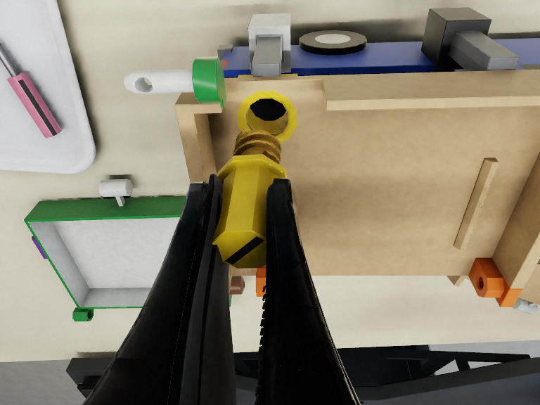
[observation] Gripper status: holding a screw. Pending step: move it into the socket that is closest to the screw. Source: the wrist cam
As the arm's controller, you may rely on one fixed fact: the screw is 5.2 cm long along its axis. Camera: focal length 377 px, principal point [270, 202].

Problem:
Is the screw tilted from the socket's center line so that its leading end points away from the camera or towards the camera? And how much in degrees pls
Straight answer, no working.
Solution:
towards, 9°
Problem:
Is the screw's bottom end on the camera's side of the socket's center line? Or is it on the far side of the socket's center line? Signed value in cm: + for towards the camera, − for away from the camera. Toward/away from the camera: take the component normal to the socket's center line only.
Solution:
+0.22
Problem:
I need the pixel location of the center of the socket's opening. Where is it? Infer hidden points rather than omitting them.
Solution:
[267, 119]
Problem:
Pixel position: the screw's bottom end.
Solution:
[258, 143]
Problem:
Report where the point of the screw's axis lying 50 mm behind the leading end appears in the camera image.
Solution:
[244, 245]
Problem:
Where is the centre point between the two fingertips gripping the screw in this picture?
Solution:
[246, 192]
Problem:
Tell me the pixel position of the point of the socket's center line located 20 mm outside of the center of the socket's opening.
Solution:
[265, 141]
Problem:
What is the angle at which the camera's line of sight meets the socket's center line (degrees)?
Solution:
26°
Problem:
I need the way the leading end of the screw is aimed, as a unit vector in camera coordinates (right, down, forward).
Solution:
[0.06, -0.73, 0.68]
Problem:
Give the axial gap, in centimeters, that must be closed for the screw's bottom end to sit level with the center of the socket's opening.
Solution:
2.65 cm
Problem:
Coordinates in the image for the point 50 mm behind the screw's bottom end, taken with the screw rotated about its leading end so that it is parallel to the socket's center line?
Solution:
[248, 227]
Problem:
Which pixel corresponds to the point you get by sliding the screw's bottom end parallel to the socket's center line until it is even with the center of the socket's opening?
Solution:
[262, 114]
